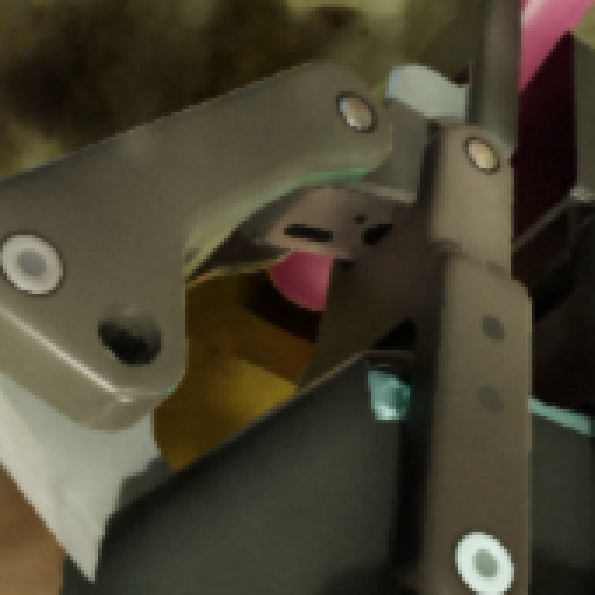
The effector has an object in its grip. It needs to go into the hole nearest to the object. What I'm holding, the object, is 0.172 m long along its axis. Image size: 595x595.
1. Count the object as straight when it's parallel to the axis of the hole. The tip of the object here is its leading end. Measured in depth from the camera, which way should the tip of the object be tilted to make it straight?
Away from the camera
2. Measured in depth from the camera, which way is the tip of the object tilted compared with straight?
Toward the camera
